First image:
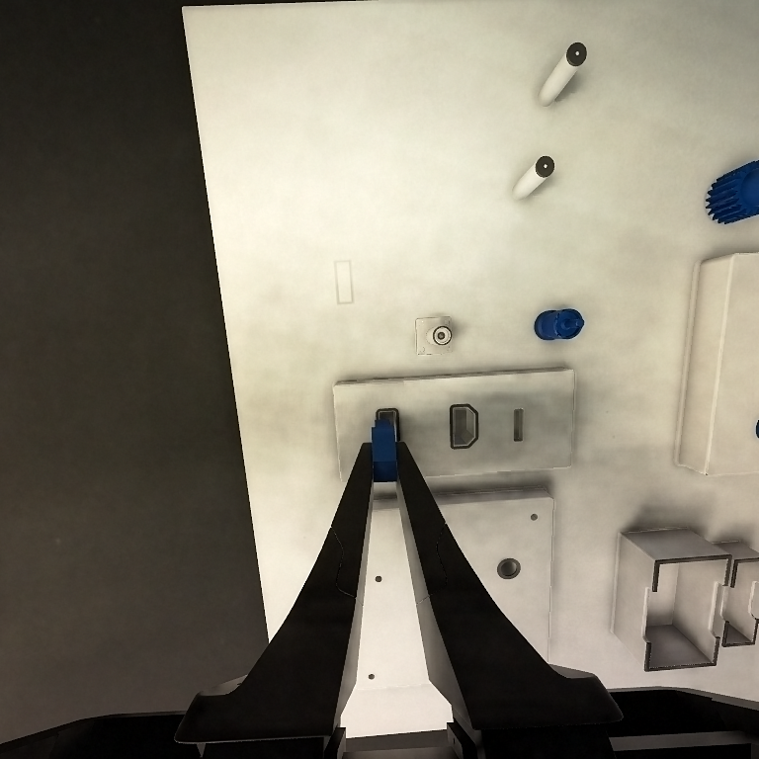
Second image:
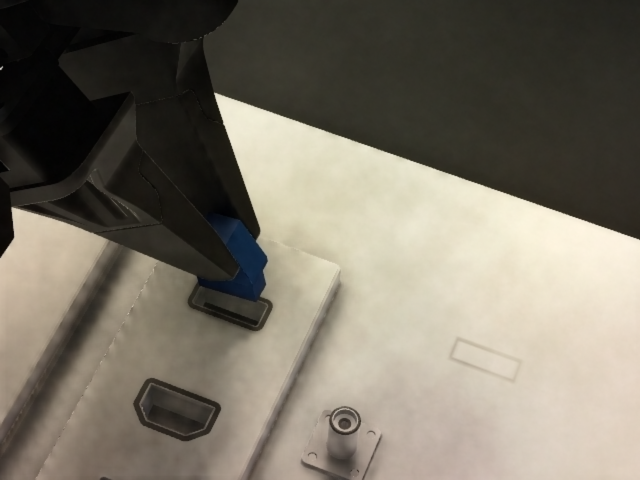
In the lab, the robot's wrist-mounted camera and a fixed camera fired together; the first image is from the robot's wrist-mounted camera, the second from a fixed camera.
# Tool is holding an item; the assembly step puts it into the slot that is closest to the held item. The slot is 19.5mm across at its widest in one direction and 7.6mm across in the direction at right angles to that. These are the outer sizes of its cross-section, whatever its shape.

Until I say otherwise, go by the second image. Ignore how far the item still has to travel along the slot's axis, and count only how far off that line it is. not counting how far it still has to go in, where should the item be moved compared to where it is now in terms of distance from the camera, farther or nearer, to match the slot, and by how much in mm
nearer, 3.0 mm
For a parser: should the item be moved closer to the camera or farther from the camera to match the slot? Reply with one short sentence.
It should be moved closer to the camera.
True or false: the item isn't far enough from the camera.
False
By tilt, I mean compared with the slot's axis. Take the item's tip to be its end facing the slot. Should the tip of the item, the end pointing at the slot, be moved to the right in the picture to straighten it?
No
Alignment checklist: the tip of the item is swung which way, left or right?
right
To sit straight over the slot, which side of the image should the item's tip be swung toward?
Left
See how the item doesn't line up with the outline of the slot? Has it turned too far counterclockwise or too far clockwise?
clockwise
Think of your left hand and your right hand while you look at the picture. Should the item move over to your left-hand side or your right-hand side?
It should move over to the left-hand side.
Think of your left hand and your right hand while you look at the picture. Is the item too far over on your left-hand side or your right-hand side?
It's too far over on the right-hand side.
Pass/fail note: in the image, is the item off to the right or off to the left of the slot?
Off to the right
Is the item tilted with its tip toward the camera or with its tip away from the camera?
It's tilted 5° with its tip toward the camera.
